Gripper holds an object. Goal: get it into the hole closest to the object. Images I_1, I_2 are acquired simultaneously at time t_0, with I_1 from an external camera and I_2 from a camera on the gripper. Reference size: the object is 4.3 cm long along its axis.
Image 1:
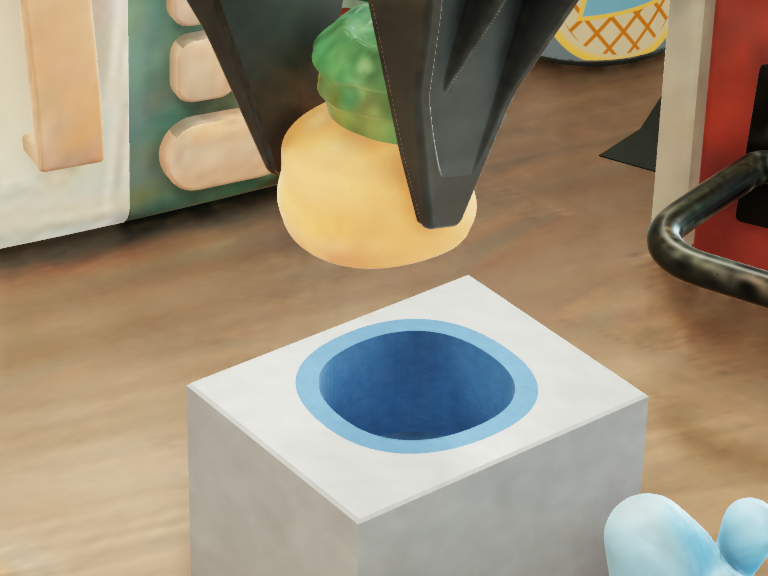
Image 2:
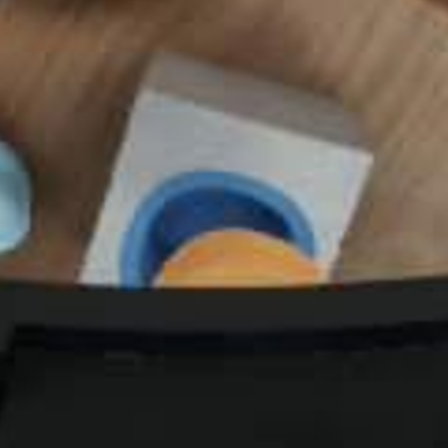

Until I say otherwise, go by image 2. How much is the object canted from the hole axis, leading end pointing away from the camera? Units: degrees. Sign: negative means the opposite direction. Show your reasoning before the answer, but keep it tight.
If it were straight, the object would be seen about 28° from end-on
It's seen about 30° from end-on
Its back end leans 30 - 28 = 2° further from the camera, so its leading end points nearer to the camera
Answer: -2

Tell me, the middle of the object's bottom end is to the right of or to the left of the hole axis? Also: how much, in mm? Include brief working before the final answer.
Leading end at [240, 307], hole at [216, 261]
Gap along the axis ≈ 39.8 mm
Pushed straight in, it lands at [240, 233]
Its miss has a component of 22.5 px to the right
Scale that way ≈ 4.11 px/mm
Offset = 22.5 / 4.11 = 5.5 mm
Answer: Right, 5.5 mm

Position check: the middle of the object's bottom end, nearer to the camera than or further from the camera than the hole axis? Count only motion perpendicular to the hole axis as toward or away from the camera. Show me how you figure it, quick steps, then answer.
Image 2: leading end at [240, 307], hole at [216, 261]
Image 1: leading end at [374, 223], hole at [416, 384]
Let g be the gap along the axis, d the offset away from image 2's camera, and s the offset to the right in image 2
s ≈ 5.5 mm
In image 2 it looks 9.5 mm out along the axis: 0.42 g + 0.91 d - 0.03 s = 9.5
In image 1 it looks 31.2 mm out along the axis: 0.83 g + 0.45 d + 0.32 s = 31.2
Solving: g = 39.6 mm, d = -7.7 mm
Answer: Nearer
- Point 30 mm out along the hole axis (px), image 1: [419, 258]
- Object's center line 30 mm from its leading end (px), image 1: [381, 87]
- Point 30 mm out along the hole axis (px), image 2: [213, 317]
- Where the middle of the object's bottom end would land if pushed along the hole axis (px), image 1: [371, 391]

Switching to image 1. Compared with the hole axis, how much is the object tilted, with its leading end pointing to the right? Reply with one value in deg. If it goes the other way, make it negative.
-1
